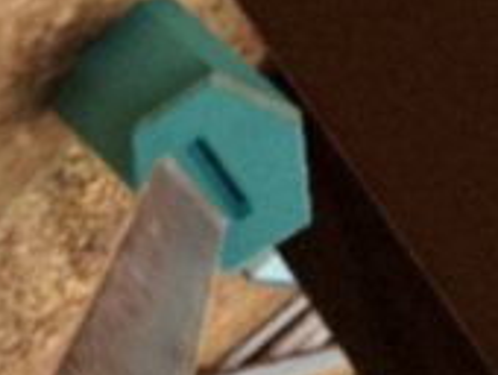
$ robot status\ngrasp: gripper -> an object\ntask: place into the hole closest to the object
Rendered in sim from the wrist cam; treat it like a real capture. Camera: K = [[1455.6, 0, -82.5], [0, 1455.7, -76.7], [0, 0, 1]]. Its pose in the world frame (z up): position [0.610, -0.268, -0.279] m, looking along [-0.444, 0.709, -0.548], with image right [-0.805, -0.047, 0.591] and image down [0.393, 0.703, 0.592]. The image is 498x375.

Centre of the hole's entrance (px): [219, 178]
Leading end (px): [192, 190]
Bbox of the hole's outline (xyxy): [183, 135, 255, 222]
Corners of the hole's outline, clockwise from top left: [183, 146], [201, 135], [255, 210], [237, 222]
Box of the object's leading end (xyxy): [156, 151, 228, 229]
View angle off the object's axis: 12°
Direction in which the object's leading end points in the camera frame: [0.25, -0.03, 0.97]
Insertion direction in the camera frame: [0.24, -0.04, 0.97]
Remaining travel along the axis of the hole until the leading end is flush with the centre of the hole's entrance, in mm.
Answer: Can't tell exactly when looking along the axis: roughly 8 to 44 mm. A look from the side would help.
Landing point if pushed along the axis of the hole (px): [199, 164]
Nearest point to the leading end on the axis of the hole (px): [213, 205]
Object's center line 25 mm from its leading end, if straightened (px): [184, 218]
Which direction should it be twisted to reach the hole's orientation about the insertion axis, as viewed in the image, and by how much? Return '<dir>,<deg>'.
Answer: clockwise,7
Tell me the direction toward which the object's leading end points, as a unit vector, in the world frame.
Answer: [-0.64, 0.66, -0.40]
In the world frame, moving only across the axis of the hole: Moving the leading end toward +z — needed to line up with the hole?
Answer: Yes
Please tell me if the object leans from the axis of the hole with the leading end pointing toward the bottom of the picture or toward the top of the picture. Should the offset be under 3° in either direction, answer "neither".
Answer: neither
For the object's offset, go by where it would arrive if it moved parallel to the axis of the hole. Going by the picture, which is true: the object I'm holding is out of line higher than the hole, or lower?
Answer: higher
